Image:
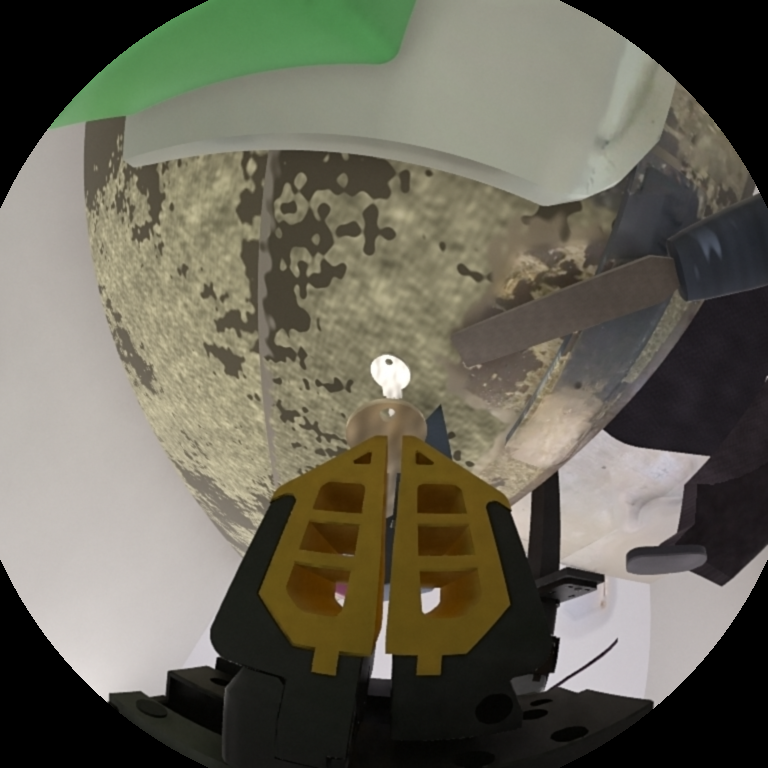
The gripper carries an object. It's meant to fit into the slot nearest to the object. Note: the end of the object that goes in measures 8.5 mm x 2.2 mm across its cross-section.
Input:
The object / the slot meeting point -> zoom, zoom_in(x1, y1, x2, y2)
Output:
zoom_in(340, 450, 460, 570)
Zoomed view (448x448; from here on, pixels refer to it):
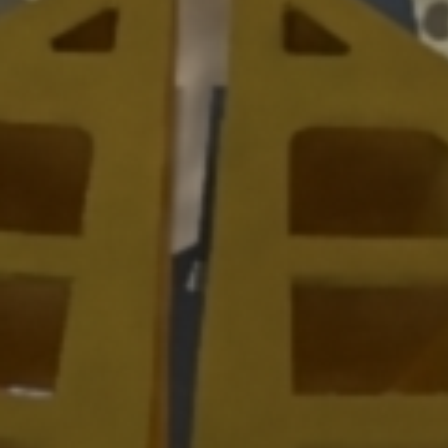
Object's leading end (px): (161, 249)
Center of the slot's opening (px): (235, 286)
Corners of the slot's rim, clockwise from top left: (197, 259), (283, 283), (273, 313), (186, 288)
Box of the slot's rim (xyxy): [186, 259, 283, 313]
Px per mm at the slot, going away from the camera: 7.7
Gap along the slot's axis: 2.1 mm
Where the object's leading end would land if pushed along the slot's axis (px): (161, 256)

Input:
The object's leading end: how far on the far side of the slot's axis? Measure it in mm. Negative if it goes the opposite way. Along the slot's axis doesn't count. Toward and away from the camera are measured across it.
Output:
2.6

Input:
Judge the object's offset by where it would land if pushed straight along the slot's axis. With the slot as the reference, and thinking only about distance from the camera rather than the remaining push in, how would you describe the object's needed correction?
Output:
Closer to the camera

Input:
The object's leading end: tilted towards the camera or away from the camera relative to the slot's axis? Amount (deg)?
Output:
Unclear from this view: probably between 25.0° towards and 4.0° away. I'd look again from closer, or from another side.

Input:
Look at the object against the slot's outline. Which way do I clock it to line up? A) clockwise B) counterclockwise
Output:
A

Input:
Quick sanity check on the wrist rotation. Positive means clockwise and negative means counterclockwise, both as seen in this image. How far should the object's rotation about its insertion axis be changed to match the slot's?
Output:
21.8°

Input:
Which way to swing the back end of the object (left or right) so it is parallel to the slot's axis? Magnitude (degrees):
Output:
Unclear from this view: probably between 8.0° left and 21.0° right. A closer look or another angle would help.
